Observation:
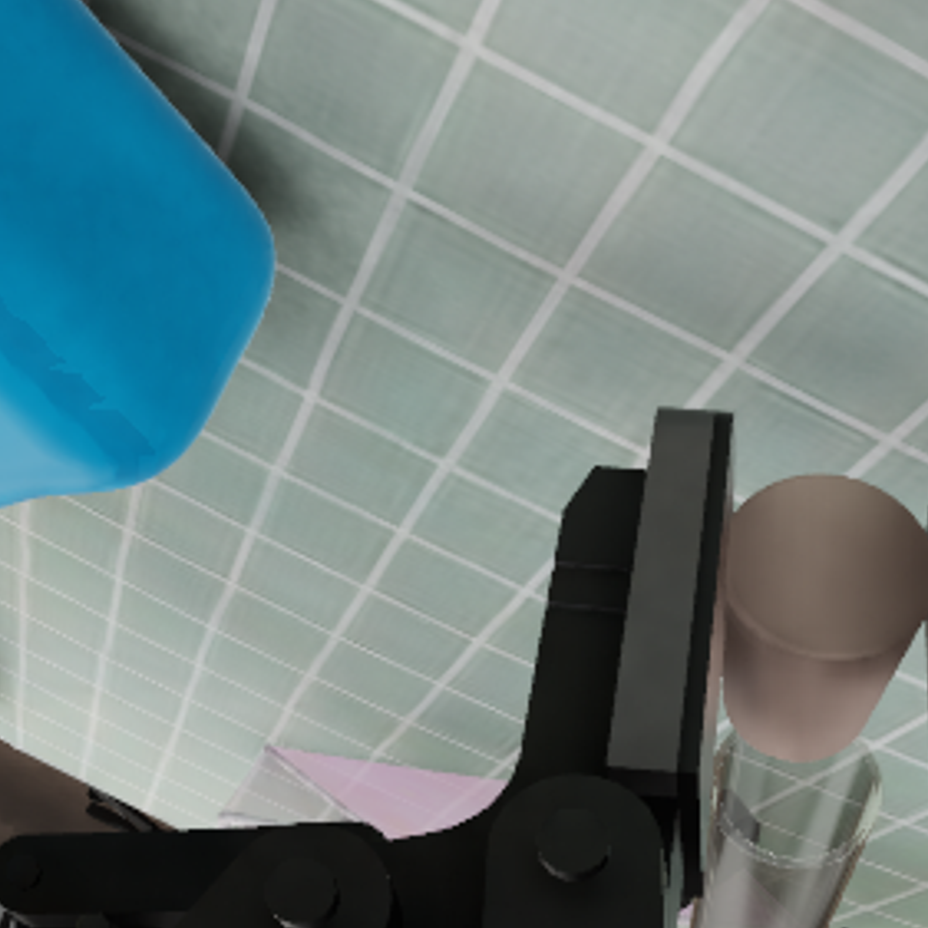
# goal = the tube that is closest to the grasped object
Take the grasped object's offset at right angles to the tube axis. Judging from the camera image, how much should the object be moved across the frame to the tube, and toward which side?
2.3 mm toward the right

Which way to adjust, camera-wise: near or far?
Near.

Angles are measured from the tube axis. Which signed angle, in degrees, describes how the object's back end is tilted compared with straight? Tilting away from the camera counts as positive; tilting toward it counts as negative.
+2°
